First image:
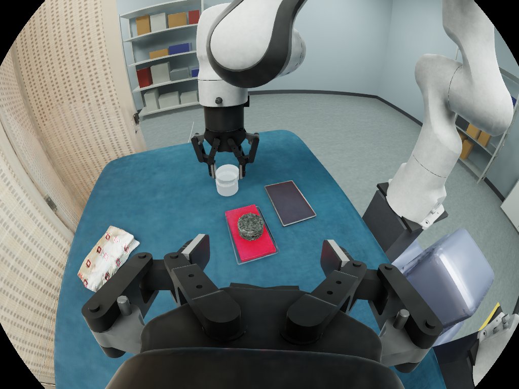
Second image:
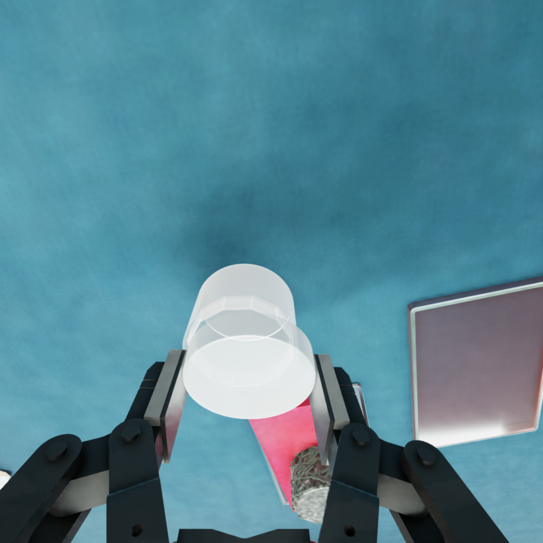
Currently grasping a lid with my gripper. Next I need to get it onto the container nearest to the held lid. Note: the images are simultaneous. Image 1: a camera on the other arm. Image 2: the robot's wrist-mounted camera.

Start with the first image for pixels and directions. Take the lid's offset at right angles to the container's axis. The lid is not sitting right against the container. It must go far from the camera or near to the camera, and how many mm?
Far from the camera, by 1.1 mm.

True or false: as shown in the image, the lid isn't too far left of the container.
True

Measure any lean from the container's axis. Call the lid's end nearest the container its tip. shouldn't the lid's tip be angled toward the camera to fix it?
yes

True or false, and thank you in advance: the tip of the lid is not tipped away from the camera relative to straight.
False

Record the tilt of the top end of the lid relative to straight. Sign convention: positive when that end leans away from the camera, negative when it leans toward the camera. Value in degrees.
-6°
